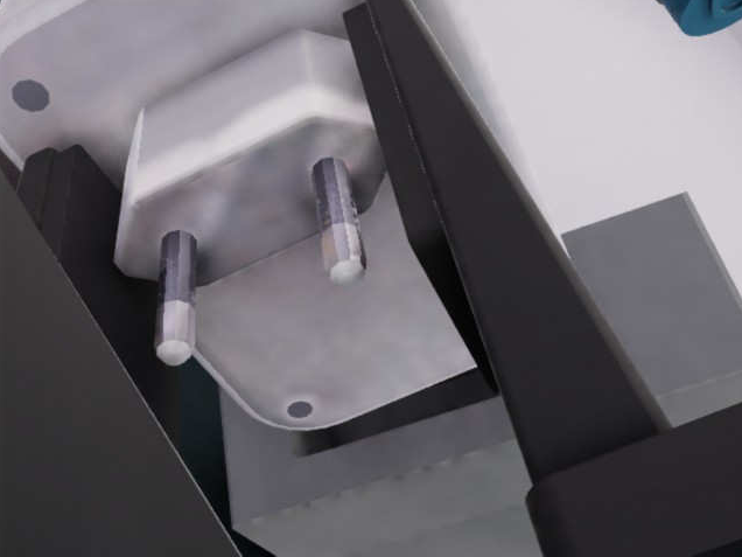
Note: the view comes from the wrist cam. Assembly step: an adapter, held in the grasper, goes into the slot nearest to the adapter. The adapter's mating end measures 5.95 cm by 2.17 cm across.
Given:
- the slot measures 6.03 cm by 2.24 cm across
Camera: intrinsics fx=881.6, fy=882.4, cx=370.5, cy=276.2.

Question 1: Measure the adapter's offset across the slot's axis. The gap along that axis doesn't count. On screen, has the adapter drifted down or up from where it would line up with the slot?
Down
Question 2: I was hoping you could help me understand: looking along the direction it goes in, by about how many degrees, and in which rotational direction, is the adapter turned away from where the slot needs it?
2° counterclockwise
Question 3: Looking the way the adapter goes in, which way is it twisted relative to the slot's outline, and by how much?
Counterclockwise, 2°
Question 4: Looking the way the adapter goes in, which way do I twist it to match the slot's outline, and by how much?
Clockwise, 2°
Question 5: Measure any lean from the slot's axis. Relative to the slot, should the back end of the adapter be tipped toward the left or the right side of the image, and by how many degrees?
Toward the right side, 8 degrees
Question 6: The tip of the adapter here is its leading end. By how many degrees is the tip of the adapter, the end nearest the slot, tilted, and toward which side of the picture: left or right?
8° to the right
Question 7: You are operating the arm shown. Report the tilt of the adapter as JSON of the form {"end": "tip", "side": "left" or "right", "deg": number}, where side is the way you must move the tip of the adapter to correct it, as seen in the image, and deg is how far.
{"end": "tip", "side": "left", "deg": 8}
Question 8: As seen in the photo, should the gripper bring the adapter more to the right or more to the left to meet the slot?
It should bring it more to the left.
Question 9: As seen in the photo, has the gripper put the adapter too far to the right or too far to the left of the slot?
It has put it too far to the right.
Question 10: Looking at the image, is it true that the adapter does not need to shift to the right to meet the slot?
Yes
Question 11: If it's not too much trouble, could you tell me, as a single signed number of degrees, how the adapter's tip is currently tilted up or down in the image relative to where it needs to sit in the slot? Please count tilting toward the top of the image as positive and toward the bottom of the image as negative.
-12°
